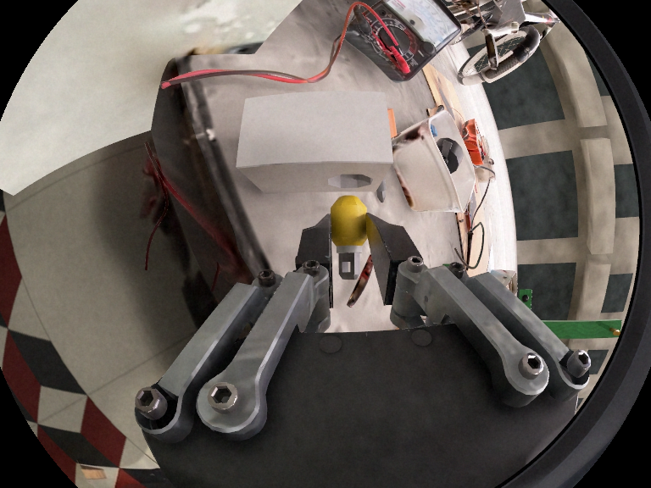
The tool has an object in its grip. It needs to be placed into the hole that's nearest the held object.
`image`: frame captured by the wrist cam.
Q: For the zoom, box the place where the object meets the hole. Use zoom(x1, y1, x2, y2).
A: zoom(290, 170, 440, 320)
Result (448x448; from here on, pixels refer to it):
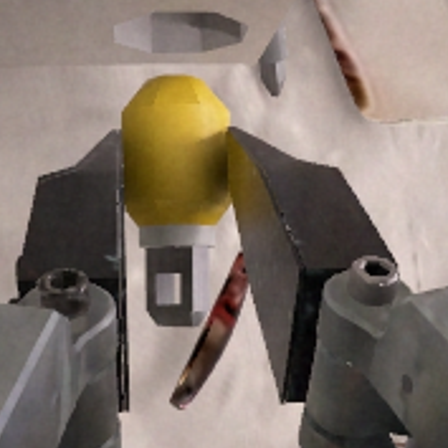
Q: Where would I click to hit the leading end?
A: (173, 81)
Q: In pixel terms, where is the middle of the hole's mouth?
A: (180, 33)
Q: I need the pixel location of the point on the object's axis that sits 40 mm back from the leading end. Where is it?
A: (176, 291)
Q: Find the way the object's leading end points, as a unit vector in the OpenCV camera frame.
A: [-0.01, -1.00, 0.07]
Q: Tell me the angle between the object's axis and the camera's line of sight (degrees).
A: 75 degrees
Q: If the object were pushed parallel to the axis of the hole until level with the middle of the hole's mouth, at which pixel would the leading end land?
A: (172, 36)
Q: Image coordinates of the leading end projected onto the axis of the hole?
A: (181, 78)
